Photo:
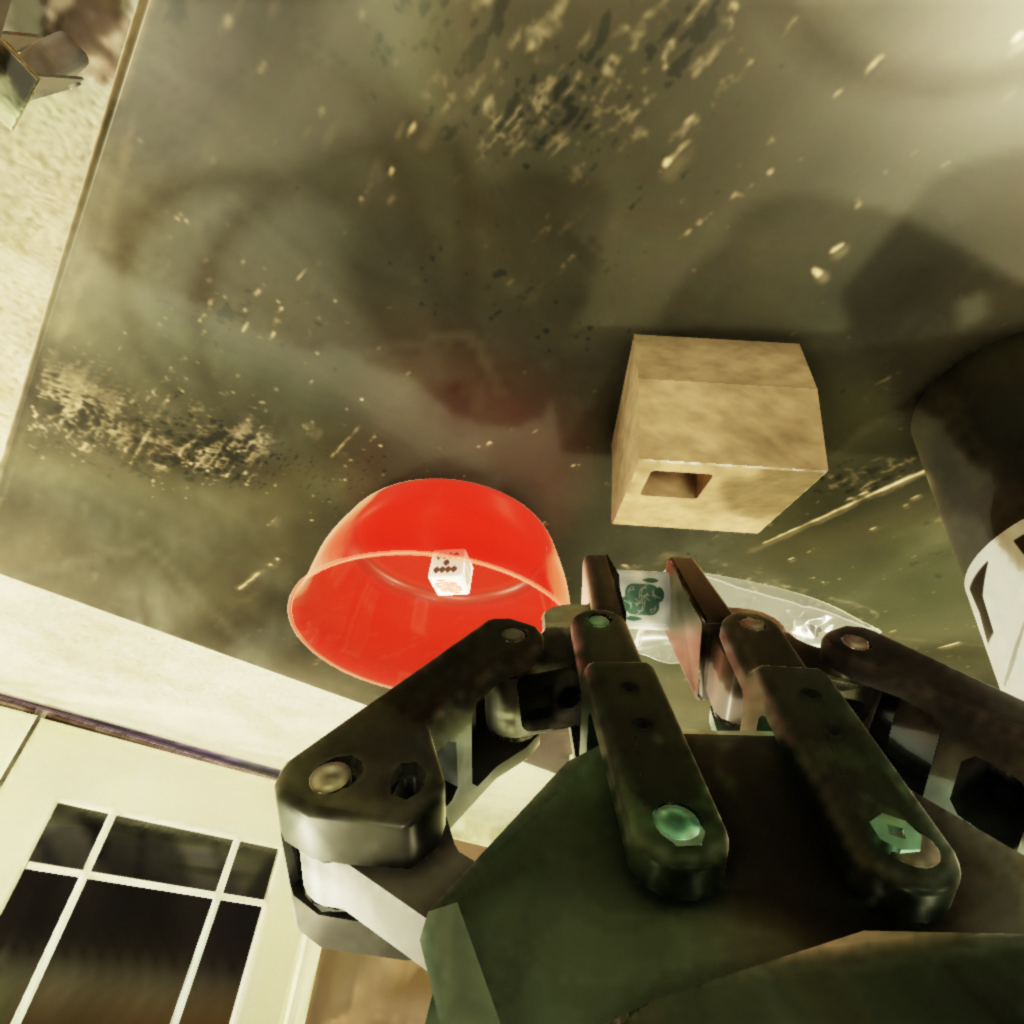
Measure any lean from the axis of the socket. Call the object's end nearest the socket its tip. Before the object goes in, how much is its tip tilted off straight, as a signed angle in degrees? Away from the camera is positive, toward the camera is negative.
-11°
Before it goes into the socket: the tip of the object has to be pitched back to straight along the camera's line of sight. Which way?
Away from the lens
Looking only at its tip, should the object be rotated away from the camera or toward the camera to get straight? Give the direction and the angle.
Away from the camera, 11°
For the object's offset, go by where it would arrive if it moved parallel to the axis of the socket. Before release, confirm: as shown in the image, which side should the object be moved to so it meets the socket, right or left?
Right
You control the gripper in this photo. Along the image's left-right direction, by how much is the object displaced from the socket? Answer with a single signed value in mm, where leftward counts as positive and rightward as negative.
+11 mm
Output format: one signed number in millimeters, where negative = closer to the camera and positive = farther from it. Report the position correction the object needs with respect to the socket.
-2
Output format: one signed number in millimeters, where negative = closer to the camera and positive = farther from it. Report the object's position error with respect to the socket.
2
